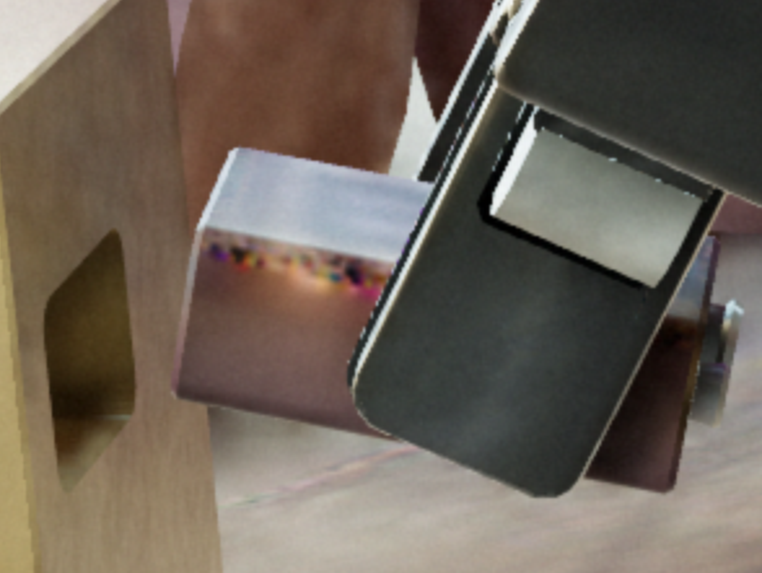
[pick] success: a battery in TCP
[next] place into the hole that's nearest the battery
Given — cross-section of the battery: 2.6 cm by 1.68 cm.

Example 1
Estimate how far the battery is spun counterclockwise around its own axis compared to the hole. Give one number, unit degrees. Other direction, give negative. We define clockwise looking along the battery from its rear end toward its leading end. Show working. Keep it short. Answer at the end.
Across its leading end, its midline runs from (187, 355) to (215, 183)
Matched to the hole, that would run from (186, 357) to (215, 181)
So it's rolled about 3° counterclockwise
Answer: 3

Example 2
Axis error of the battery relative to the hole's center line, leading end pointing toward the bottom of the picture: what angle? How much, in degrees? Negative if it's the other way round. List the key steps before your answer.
Leading end at (201, 270)
30 mm back along its center line: (531, 333)
If it were straight, that would be at (530, 262)
The difference has a component of 70.7 px toward the bottom of the picture
At about 11.29 px/mm, that's 70.7 / 11.29 = 6.3 mm
Its rear end leans asin(6.3 / 30) = 12° that way, so its leading end points toward the top of the picture
Answer: -12

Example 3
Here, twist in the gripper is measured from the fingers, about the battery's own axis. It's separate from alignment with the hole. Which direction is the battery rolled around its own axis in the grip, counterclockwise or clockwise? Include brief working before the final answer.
Across its leading end, its midline runs from (187, 355) to (215, 183)
Square in the fingers, that would run from (188, 353) to (214, 185)
So it's rolled about 4° clockwise
Answer: Clockwise

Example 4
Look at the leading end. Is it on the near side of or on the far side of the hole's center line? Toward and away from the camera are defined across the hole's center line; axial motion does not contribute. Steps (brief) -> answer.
Leading end at (201, 270), hole at (91, 359)
Gap along the axis ≈ 9.1 mm
Pushed straight in, it lands at (103, 272)
Its miss has a component of 13.7 px to the far side
Scale that way ≈ 3.05 px/mm
Offset = 13.7 / 3.05 = 4.5 mm
Answer: Far side

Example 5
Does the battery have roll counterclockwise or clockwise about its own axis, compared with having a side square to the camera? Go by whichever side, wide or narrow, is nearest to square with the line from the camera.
Counterclockwise

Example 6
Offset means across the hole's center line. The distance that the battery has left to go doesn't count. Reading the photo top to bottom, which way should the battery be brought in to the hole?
Toward the bottom

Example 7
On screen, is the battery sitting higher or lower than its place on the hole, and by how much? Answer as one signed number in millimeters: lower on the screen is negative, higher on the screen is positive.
+7.8 mm

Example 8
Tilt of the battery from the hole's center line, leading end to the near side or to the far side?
Near side

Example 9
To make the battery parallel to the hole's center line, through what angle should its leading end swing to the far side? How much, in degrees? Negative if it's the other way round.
10
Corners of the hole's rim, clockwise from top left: (119, 219), (138, 408), (61, 504), (40, 306)
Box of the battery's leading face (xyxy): [165, 136, 235, 408]
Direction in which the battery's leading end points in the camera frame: [-0.97, -0.19, 0.12]
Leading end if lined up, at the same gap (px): (190, 357)
